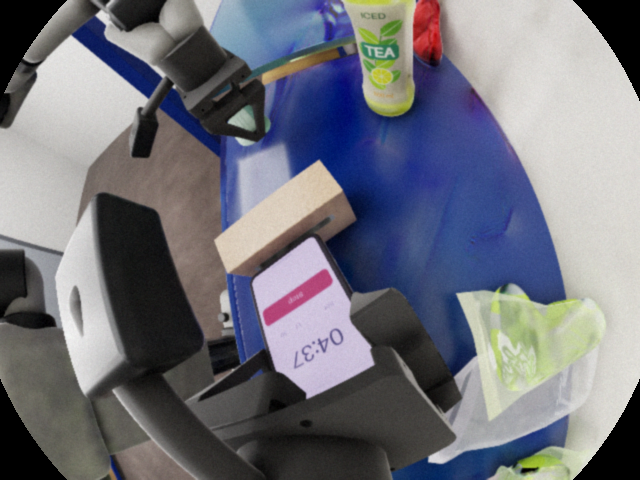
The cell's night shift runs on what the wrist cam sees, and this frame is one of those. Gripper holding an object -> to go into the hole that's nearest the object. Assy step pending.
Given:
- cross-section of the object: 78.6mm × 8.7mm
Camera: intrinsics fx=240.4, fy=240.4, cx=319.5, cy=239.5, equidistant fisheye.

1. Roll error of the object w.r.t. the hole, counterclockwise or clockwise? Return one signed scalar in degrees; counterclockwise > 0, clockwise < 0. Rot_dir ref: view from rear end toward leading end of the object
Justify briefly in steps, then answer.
Across its leading end, its midline runs from (253, 277) to (312, 234)
Matched to the hole, that would run from (253, 277) to (313, 234)
So it's rolled about 0°
Answer: 0

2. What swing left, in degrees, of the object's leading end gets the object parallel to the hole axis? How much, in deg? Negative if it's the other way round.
+5

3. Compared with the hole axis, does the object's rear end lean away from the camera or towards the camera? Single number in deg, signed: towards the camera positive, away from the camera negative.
+24

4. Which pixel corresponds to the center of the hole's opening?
(293, 244)

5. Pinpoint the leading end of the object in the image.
(282, 256)

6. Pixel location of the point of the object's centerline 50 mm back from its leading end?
(299, 301)

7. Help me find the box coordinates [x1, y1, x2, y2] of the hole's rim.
[256, 216, 332, 269]

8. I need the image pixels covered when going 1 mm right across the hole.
1.1

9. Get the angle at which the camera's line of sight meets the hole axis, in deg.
68 degrees

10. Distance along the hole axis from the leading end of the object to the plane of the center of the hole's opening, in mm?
6.9 mm

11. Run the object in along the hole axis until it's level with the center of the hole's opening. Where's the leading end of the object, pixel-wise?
(278, 250)

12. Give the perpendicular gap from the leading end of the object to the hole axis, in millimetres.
15.3 mm
